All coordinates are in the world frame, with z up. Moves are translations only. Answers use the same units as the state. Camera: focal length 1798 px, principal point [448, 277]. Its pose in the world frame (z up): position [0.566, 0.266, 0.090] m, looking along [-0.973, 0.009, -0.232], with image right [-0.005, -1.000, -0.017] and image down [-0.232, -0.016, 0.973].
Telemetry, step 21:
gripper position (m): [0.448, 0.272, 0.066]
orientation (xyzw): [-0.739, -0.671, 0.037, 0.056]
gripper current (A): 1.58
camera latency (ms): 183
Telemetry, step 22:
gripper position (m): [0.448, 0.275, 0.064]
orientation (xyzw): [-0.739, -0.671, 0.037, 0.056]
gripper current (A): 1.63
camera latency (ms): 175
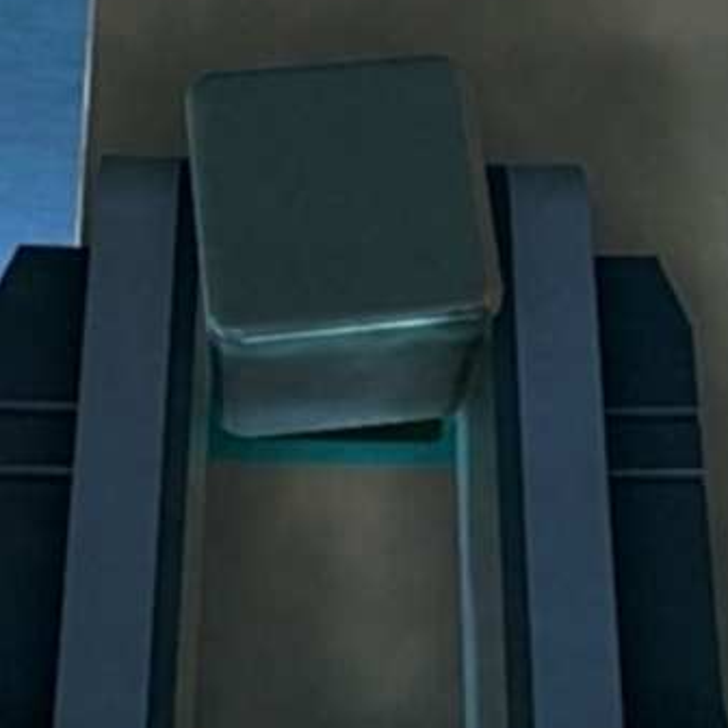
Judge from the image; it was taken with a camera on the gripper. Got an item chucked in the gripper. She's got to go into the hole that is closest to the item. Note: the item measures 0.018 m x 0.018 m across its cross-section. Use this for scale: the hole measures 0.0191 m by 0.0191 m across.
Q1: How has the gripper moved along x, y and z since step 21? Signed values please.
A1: [0.000, 0.003, -0.002]
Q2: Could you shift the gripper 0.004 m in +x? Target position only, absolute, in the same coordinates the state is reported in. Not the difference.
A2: [0.452, 0.275, 0.064]
